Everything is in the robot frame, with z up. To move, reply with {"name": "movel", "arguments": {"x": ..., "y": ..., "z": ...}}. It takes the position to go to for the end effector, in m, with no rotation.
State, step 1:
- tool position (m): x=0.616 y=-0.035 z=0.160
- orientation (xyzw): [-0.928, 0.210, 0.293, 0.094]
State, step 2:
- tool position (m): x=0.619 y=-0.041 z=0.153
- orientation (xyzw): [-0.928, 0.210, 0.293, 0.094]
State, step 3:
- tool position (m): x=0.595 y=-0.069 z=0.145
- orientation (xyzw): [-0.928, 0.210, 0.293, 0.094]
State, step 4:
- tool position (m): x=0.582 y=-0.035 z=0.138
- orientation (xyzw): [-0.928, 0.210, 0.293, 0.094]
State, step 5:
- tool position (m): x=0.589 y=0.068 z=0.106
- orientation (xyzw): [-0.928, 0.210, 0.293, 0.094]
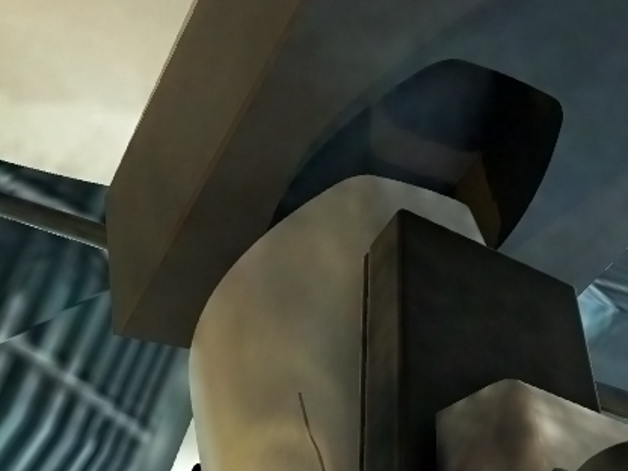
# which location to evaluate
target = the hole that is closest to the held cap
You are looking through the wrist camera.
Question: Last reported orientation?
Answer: [-0.928, 0.210, 0.293, 0.094]

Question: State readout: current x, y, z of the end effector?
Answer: x=0.589 y=0.068 z=0.106
